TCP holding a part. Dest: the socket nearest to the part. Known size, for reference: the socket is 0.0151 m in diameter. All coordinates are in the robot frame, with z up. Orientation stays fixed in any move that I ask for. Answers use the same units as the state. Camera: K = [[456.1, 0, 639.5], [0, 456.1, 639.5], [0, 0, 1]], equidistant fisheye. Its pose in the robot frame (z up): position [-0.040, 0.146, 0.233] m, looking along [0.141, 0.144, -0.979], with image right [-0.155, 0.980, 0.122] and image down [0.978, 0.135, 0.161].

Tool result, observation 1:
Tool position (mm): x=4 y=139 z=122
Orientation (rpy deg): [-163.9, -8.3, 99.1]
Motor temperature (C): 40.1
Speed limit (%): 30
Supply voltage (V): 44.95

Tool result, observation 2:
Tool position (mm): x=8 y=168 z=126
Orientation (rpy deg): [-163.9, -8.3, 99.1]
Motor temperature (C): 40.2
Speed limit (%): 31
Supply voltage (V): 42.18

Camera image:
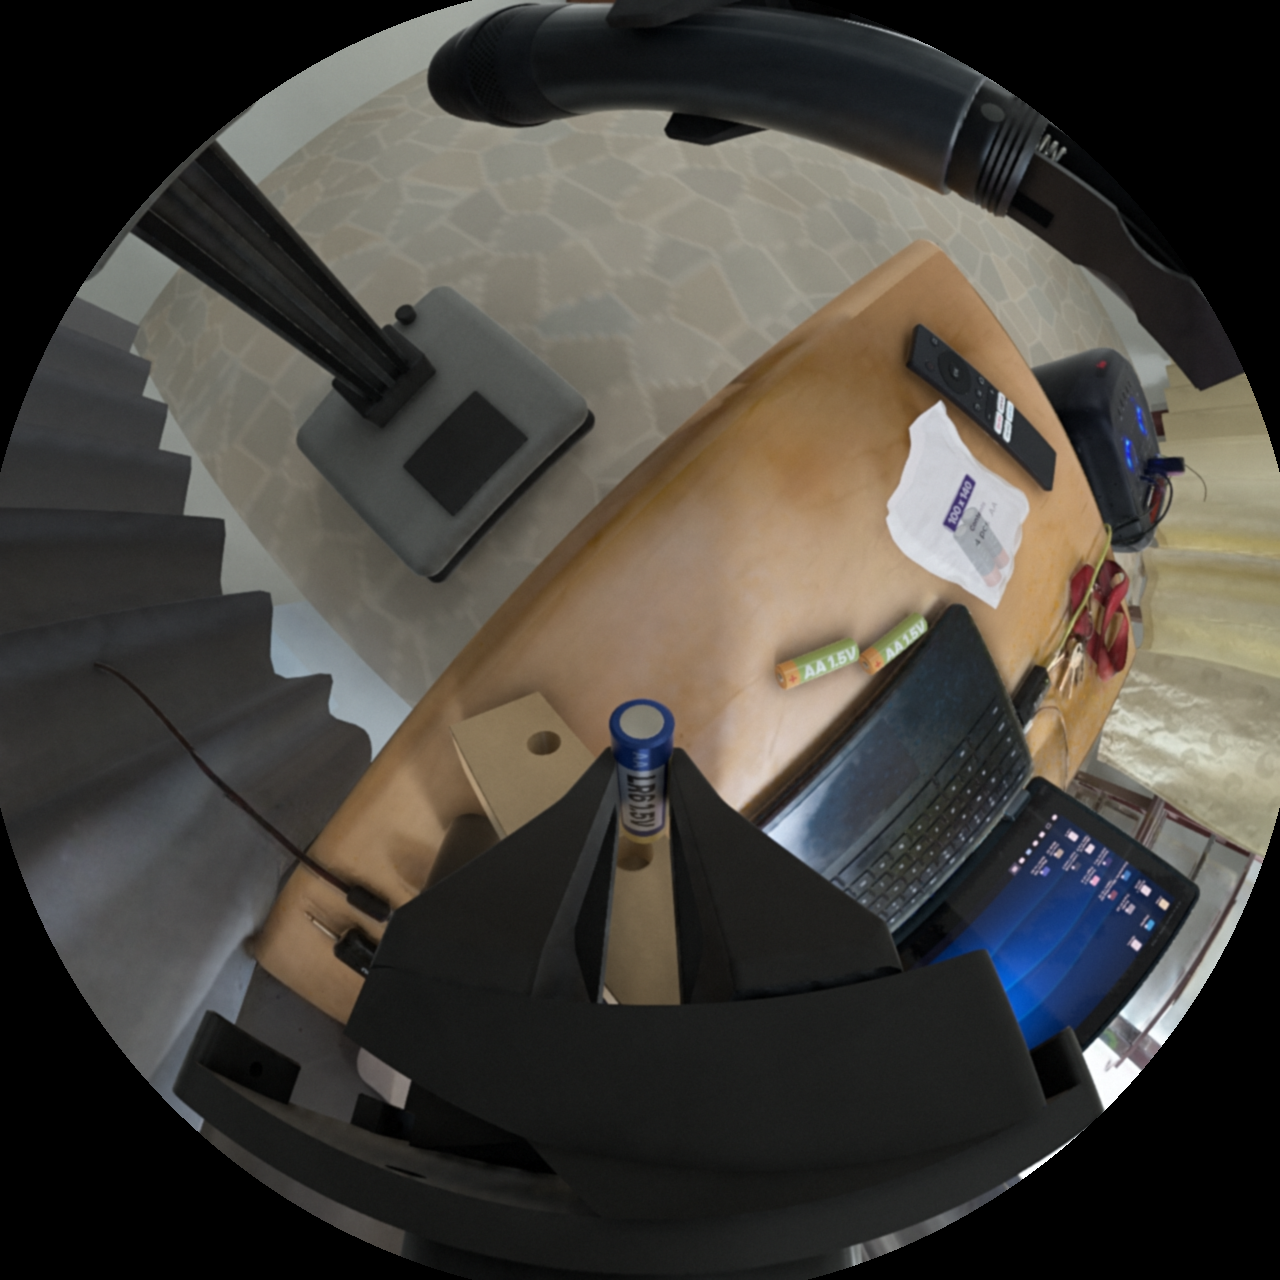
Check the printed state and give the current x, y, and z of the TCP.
x=8 y=168 z=126
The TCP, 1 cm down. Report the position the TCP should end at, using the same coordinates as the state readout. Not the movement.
x=8 y=168 z=116
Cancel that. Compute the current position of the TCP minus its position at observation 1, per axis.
x=4 y=29 z=4
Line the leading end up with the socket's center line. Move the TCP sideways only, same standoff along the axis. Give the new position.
x=8 y=164 z=124
